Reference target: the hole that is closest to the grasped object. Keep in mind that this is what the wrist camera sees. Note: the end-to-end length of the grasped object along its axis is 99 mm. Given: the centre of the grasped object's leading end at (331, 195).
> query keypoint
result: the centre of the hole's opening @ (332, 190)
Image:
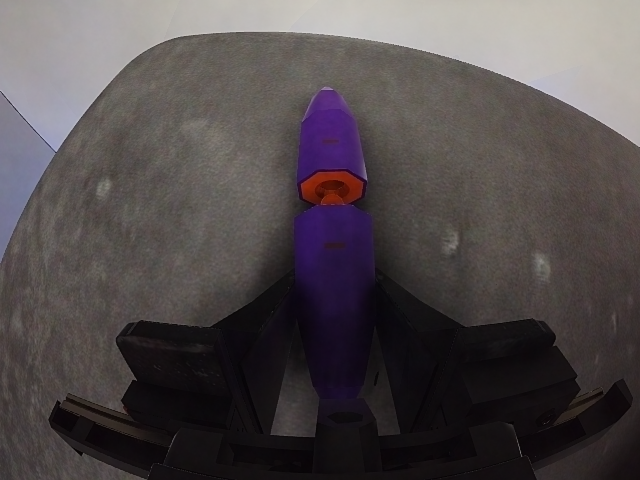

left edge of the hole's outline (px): (315, 191)
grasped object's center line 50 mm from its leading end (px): (335, 298)
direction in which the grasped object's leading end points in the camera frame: [-0.02, -0.91, 0.41]
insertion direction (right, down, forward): [-0.02, -0.91, 0.41]
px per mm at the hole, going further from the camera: 1.1
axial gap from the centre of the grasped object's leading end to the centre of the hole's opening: 0.4 cm
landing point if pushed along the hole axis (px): (331, 188)
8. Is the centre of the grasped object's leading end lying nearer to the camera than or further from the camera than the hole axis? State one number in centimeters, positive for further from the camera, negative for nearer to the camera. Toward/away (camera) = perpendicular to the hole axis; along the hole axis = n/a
-0.2
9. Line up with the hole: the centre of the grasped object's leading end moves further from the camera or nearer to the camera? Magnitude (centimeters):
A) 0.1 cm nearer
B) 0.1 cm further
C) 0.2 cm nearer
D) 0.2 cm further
D
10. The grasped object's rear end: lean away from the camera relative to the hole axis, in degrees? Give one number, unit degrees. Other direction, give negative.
0
